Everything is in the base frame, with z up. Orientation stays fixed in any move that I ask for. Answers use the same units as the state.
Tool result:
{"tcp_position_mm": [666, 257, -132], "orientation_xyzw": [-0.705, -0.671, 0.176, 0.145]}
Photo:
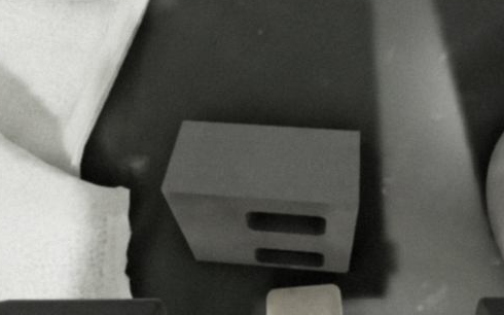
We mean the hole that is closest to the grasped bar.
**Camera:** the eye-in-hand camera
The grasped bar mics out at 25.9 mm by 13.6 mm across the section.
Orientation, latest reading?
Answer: [-0.705, -0.671, 0.176, 0.145]
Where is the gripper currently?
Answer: [666, 257, -132]
